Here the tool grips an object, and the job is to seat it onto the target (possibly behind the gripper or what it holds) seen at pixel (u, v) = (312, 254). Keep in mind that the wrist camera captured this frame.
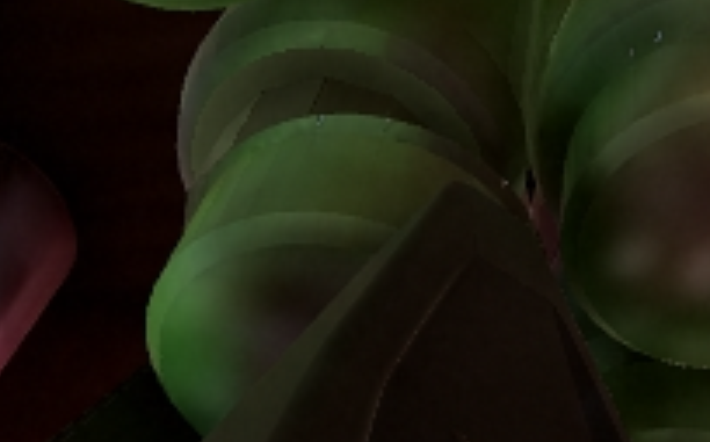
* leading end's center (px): (366, 274)
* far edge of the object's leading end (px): (323, 389)
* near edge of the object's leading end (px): (421, 127)
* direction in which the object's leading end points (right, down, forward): [0.12, -0.63, 0.76]
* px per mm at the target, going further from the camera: 6.4
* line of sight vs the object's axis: 40°

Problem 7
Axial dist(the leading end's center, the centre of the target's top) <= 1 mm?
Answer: no
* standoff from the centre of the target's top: 8 mm
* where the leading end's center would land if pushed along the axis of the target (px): (379, 231)

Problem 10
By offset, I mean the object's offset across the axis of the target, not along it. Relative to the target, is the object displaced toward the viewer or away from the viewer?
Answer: Toward the viewer

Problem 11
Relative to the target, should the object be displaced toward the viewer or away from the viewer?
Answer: Away from the viewer
